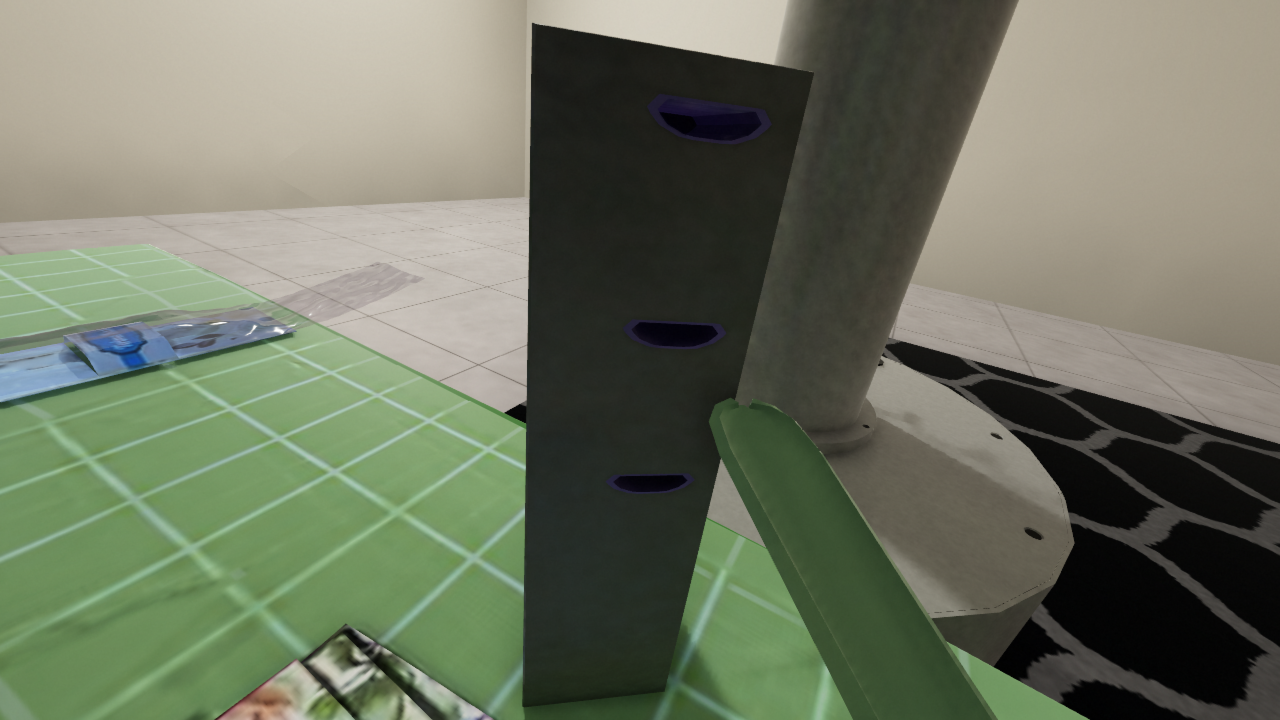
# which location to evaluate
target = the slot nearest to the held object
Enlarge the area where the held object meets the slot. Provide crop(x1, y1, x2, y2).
crop(500, 220, 980, 700)
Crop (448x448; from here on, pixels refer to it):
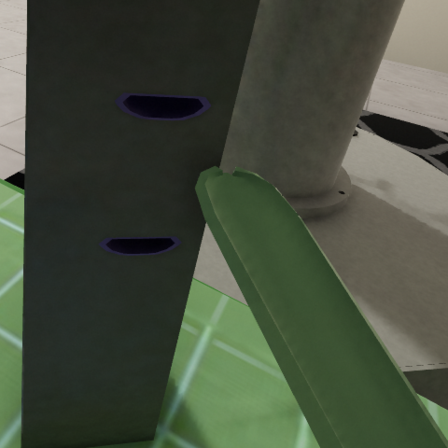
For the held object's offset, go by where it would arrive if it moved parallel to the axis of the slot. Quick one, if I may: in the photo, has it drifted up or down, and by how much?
Down, 6 mm
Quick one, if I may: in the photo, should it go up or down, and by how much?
Up, 6 mm
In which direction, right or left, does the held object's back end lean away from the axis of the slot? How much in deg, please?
Left, 1 degree
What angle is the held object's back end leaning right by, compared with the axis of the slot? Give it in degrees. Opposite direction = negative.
-1
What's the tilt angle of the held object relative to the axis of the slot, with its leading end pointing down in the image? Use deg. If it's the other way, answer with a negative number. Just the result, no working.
-3
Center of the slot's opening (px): [163, 107]
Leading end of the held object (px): [224, 171]
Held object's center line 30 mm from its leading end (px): [314, 326]
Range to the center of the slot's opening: 8.4 cm
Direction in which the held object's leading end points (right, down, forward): [-0.15, -0.50, 0.85]
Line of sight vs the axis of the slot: 27 degrees
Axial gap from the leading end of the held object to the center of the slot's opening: 16 mm
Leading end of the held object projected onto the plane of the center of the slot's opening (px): [196, 130]
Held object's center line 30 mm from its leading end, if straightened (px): [320, 316]
